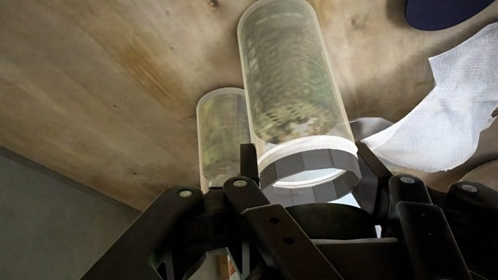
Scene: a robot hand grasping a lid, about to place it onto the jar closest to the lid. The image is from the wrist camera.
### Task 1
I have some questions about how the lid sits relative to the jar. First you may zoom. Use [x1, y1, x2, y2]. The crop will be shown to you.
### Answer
[140, 40, 380, 280]
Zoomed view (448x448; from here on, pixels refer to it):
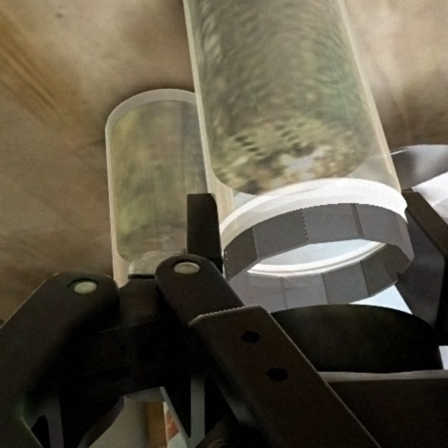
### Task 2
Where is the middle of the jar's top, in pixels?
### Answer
(320, 280)
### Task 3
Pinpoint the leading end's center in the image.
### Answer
(319, 352)
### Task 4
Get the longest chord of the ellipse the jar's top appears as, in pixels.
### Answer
190 px
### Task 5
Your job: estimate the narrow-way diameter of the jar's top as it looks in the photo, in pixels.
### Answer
69 px
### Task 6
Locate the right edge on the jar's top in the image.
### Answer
(415, 261)
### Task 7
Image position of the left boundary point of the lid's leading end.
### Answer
(208, 364)
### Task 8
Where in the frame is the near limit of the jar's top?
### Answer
(312, 242)
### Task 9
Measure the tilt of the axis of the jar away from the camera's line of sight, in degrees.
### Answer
69 degrees
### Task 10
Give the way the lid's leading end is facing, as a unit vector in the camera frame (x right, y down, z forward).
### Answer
[-0.03, -0.82, 0.57]
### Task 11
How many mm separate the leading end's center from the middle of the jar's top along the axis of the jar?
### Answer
17 mm
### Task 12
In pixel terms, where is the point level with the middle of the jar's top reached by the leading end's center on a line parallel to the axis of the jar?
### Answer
(304, 283)
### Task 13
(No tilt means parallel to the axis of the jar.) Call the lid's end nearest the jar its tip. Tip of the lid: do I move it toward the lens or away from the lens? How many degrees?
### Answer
Toward the lens, 5°
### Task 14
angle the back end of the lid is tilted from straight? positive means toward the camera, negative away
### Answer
+5°
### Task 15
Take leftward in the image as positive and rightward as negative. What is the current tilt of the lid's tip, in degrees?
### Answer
-5°
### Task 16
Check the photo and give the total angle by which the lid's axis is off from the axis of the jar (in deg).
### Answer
7 degrees
